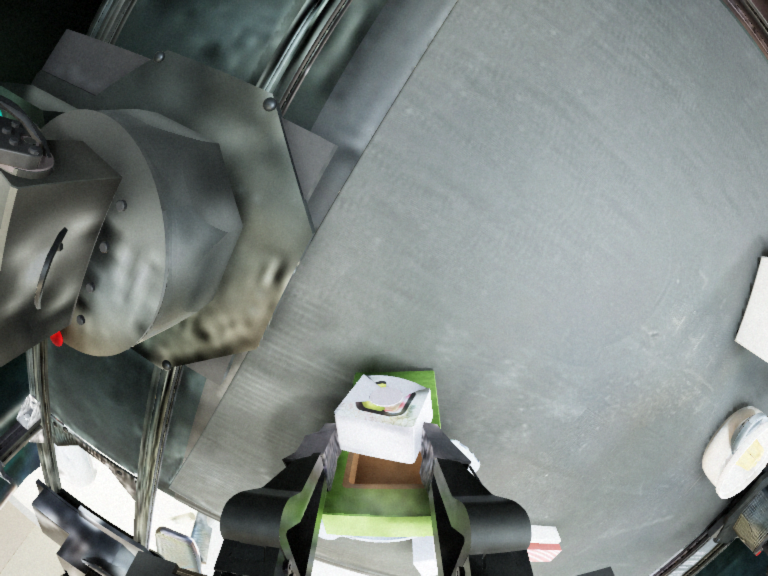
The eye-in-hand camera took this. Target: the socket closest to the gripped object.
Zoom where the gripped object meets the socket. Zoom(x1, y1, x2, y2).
zoom(330, 360, 470, 500)
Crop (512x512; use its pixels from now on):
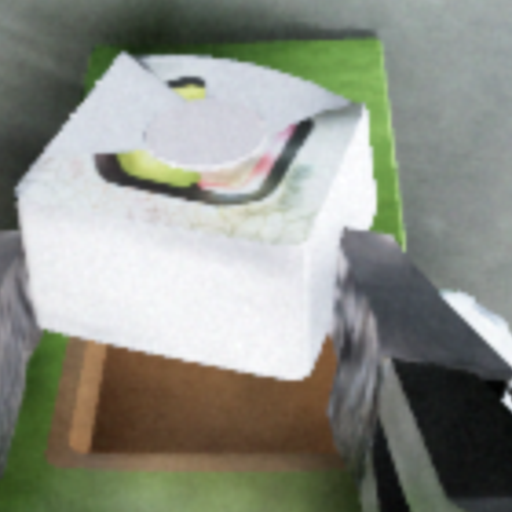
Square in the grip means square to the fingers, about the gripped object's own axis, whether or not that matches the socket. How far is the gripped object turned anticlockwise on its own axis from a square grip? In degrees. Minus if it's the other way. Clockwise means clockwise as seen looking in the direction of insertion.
-19
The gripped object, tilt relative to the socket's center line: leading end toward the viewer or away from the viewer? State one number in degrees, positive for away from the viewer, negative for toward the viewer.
0
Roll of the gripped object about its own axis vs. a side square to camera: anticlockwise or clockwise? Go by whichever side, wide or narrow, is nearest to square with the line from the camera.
Clockwise
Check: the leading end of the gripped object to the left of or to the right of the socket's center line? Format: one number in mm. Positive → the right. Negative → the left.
0
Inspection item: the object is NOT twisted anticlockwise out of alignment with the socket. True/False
True
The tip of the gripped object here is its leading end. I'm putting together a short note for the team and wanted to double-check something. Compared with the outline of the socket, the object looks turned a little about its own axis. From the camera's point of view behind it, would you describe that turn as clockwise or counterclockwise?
Clockwise
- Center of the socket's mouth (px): (219, 352)
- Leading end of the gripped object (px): (214, 264)
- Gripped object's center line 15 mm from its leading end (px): (208, 178)
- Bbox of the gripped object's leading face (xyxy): [31, 165, 380, 385]
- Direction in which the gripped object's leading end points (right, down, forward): [0.06, 0.95, 0.30]
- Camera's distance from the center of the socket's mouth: 19.9 cm
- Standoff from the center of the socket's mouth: 17 mm
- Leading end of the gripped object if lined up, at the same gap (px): (213, 265)
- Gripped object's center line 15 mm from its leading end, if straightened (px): (208, 178)
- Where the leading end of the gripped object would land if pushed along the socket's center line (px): (221, 351)
